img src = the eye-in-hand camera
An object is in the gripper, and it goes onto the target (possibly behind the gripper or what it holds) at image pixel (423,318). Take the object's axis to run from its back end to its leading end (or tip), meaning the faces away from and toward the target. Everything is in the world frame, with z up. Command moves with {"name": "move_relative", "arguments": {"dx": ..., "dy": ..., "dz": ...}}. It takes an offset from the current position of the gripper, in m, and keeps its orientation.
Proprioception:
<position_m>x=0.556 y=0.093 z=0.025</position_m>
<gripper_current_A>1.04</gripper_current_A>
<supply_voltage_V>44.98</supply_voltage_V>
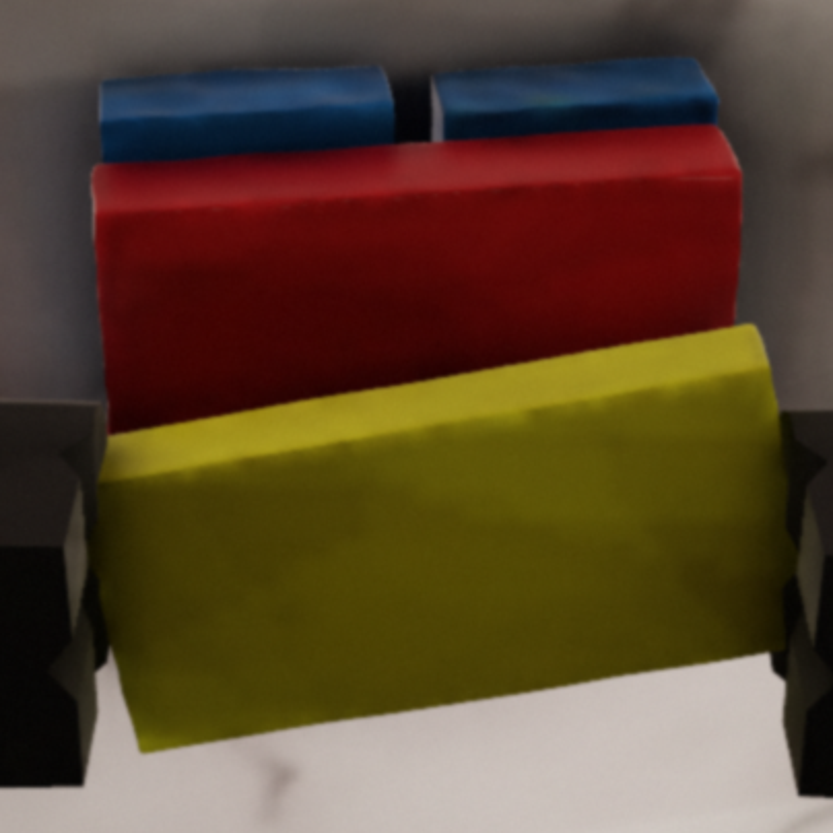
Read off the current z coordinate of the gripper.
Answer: 0.025 m
